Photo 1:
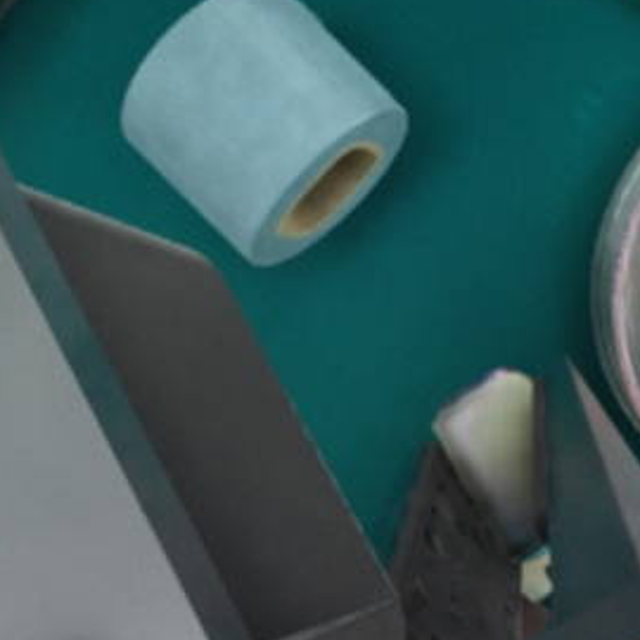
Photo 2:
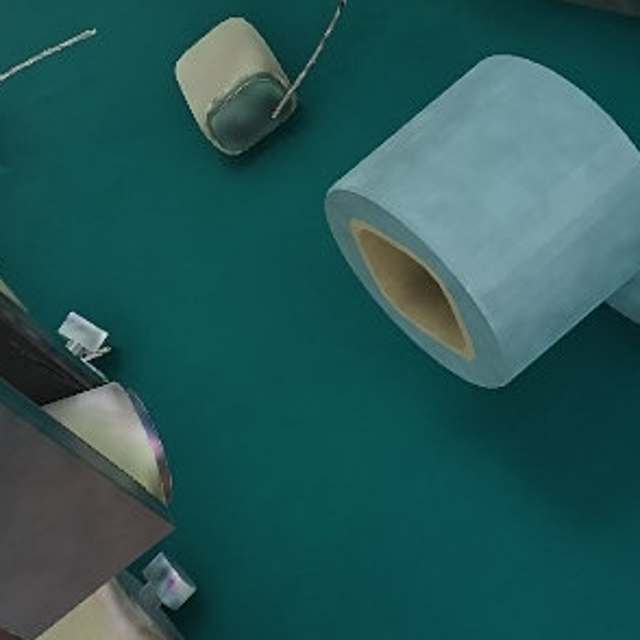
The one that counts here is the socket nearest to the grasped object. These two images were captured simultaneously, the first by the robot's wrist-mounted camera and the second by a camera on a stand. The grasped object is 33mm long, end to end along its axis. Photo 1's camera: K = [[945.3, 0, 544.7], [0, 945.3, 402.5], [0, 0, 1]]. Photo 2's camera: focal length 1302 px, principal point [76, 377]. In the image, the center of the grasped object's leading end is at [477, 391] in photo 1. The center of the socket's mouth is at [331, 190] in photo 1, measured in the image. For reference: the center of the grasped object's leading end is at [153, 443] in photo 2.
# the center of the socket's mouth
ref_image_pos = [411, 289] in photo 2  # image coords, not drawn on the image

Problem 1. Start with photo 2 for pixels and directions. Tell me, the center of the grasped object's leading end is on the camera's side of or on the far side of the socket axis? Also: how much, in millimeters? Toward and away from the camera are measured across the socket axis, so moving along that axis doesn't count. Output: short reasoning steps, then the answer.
Photo 2: leading end at [153, 443], socket at [411, 289]
Photo 1: leading end at [477, 391], socket at [331, 190]
Let g be the gap along the axis, d the offset away from photo 2's camera, and s the offset downward in photo 2
s ≈ -6.2 mm
In photo 2 it looks 36.0 mm out along the axis: 0.96 g + 0.29 d + 0.01 s = 36.0
In photo 1 it looks -5.9 mm across the axis (right is positive): -0.55 d + 0.83 s = -5.9
Solving: g = 37.2 mm, d = 1.4 mm
Final answer: 1.4 mm to the far side
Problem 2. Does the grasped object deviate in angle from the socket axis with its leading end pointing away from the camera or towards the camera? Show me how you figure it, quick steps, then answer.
If it were straight, the grasped object would be seen about 86° from end-on
It's seen about 82° from end-on
Its back end leans 86 - 82 = 4° towards the camera, so its leading end points away from the camera
Final answer: away
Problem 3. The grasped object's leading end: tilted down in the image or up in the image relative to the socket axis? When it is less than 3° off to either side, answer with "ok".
down
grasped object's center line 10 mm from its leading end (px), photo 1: [510, 448]
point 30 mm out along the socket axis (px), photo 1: [471, 330]
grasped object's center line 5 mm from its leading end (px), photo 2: [116, 457]
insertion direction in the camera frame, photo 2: [0.77, -0.64, 0.06]
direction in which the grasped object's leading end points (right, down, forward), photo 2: [0.94, -0.34, 0.09]
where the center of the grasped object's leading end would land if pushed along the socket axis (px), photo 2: [377, 255]
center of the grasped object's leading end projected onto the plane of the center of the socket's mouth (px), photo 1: [300, 215]
